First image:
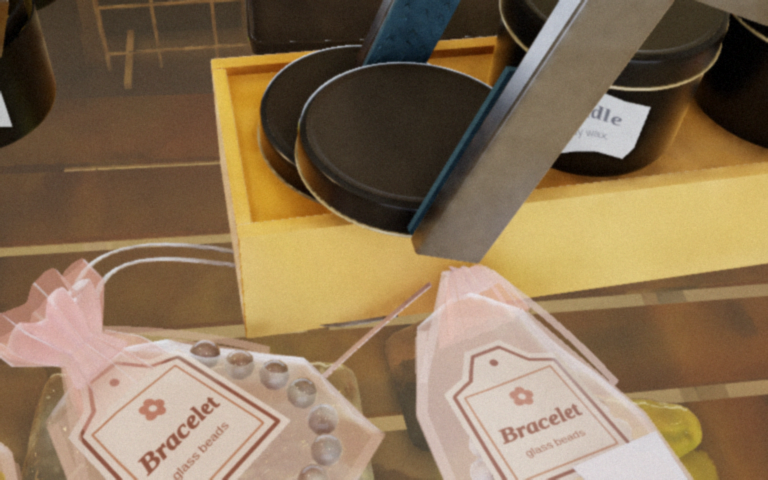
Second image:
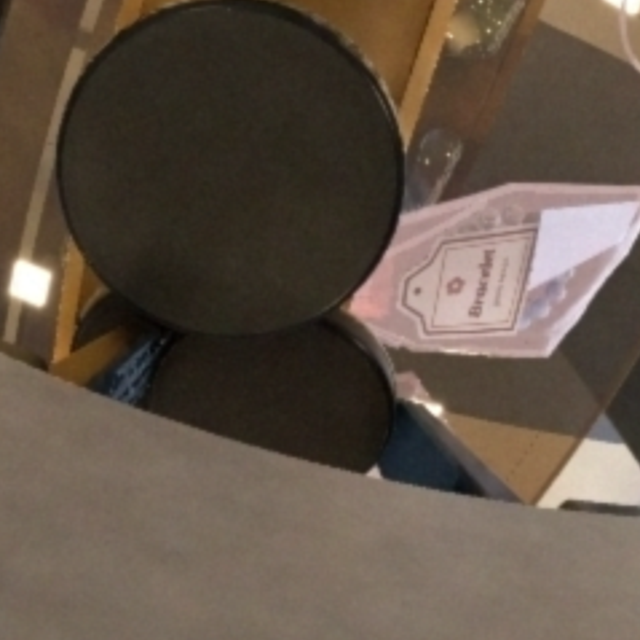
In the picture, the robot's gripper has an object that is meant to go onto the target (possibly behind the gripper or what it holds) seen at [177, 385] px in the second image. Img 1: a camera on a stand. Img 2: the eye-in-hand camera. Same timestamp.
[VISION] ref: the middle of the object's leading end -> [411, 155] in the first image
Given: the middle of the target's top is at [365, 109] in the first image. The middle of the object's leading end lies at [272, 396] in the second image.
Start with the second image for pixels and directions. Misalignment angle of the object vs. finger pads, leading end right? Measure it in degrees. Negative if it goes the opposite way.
0
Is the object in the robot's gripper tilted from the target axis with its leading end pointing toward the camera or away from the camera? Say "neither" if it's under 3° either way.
neither
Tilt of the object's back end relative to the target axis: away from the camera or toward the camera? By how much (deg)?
Toward, 1°
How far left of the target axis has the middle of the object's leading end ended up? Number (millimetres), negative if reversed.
-26.2
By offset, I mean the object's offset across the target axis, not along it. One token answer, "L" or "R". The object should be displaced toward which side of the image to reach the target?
L
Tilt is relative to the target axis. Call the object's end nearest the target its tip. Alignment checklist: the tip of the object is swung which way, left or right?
right
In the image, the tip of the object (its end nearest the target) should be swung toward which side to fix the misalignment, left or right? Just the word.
left
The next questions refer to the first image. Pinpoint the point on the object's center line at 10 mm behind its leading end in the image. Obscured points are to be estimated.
[415, 128]
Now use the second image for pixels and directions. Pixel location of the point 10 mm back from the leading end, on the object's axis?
[268, 417]
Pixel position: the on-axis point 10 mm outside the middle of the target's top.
[171, 406]
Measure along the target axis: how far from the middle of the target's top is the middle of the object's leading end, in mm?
4.1 mm
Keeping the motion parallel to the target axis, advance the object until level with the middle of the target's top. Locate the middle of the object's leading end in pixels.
[273, 387]
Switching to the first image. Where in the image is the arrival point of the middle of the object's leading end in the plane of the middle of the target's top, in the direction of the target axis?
[410, 165]
